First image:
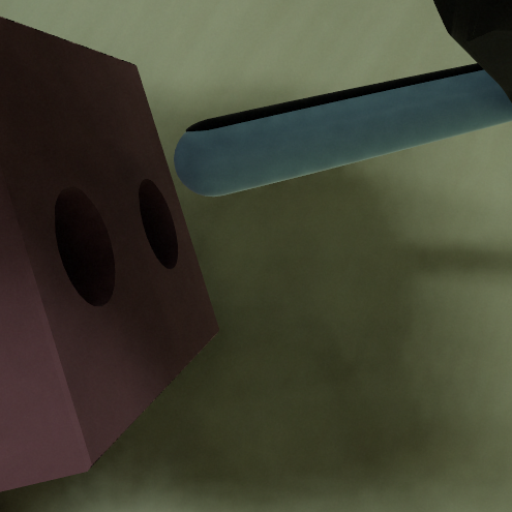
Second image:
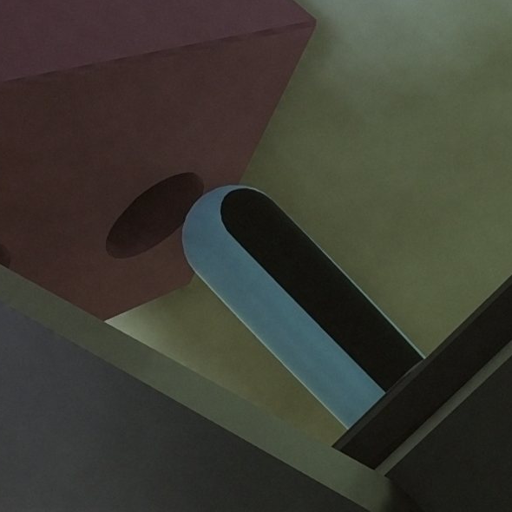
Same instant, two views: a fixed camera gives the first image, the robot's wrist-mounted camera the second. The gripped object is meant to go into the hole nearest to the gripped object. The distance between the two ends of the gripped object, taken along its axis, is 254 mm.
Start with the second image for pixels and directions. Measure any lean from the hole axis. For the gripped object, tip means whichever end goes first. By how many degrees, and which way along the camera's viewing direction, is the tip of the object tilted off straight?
8° toward the camera
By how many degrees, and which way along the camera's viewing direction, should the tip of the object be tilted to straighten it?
8° away from the camera
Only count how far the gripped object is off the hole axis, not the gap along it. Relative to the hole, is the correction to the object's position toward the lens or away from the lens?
Away from the lens
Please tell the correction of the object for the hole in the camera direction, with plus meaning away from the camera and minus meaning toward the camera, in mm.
+5.8 mm
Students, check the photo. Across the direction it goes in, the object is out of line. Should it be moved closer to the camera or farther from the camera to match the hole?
Farther
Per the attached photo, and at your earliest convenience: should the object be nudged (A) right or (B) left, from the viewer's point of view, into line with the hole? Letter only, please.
B
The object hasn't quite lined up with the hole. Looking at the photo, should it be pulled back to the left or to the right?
It should be pulled back to the left.
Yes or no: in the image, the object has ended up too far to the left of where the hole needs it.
No
